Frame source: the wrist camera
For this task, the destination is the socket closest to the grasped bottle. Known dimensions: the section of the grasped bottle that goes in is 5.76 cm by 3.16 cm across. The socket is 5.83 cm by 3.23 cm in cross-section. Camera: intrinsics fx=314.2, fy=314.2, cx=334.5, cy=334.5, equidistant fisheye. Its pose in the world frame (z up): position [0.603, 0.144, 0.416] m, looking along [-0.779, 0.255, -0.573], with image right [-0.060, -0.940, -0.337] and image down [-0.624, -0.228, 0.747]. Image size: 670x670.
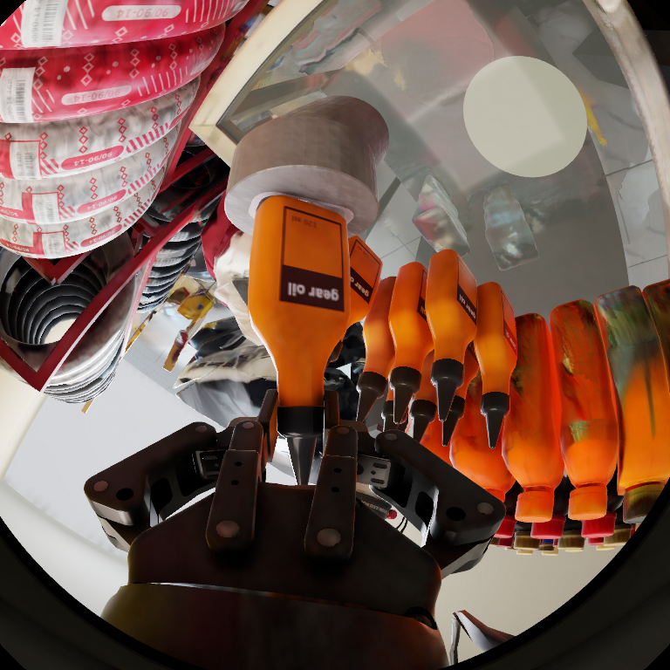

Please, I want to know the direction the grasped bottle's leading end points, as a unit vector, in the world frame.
[0.43, 0.30, -0.85]
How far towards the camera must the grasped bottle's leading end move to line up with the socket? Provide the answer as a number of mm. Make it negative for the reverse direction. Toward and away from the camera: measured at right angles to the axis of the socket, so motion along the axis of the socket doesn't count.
-6.4
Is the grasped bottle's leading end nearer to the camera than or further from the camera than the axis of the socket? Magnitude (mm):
6.4 mm nearer
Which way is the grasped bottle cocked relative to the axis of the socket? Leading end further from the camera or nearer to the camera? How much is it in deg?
5° further
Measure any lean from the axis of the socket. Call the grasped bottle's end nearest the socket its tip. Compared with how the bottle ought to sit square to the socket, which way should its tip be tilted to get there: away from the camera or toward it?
Toward it
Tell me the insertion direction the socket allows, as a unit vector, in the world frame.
[0.50, 0.27, -0.82]
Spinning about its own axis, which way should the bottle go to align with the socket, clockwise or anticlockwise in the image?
It should go anticlockwise.
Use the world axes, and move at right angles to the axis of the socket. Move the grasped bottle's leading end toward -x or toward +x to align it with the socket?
-x
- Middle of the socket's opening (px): [301, 213]
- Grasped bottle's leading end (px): [301, 214]
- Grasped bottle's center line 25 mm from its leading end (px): [301, 248]
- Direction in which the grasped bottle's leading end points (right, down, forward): [-0.02, -0.97, 0.23]
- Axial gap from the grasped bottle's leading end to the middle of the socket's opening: 4.2 mm
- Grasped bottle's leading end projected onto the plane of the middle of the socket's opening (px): [302, 208]
